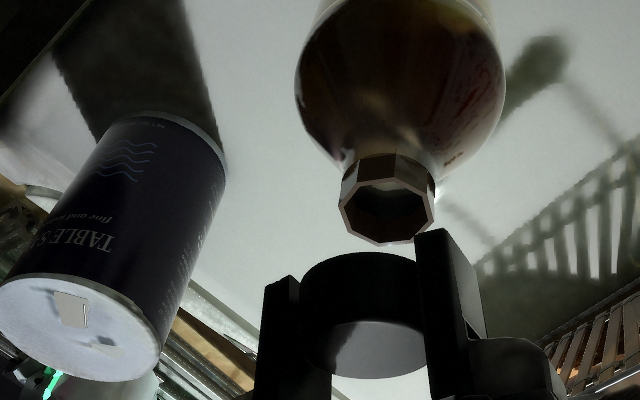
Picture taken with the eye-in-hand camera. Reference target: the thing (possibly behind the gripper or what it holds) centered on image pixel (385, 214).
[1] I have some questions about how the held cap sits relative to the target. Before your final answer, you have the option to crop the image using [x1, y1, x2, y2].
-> [190, 30, 530, 370]
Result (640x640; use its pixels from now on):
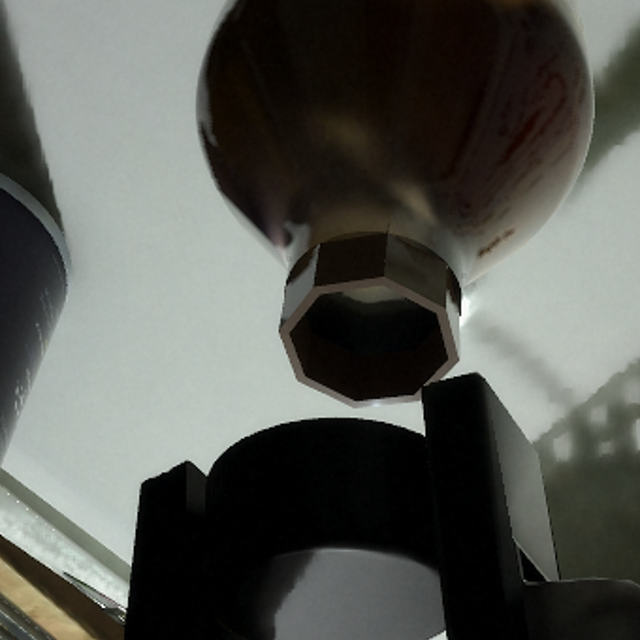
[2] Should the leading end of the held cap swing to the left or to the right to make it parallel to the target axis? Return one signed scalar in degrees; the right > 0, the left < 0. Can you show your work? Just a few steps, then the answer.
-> Leading end at (334, 488)
10 mm back along its center line: (335, 563)
If it were straight, that would be at (326, 555)
The difference has a component of 9.9 px to the right
At about 8.75 px/mm, that's 9.9 / 8.75 = 1.1 mm
Its tail end leans asin(1.1 / 10) = 6° that way, so its leading end points to the left
Answer: 6
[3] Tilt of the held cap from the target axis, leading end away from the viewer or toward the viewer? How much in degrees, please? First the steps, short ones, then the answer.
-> If it were straight, the held cap would be seen about 50° from end-on
It's seen about 59° from end-on
Its tail end leans 59 - 50 = 9° away from the viewer, so its leading end points toward the viewer
Answer: toward, 9°
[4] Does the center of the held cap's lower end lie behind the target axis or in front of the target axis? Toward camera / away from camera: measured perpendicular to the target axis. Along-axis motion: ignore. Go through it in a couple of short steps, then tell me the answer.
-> Leading end at (334, 488), target at (368, 346)
Gap along the axis ≈ 28.2 mm
Pushed straight on, it lands at (351, 332)
Its miss has a component of 12.2 px toward the viewer
Scale that way ≈ 5.28 px/mm
Offset = 12.2 / 5.28 = 2.3 mm
Answer: in front
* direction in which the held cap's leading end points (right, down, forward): [0.03, -0.77, 0.63]
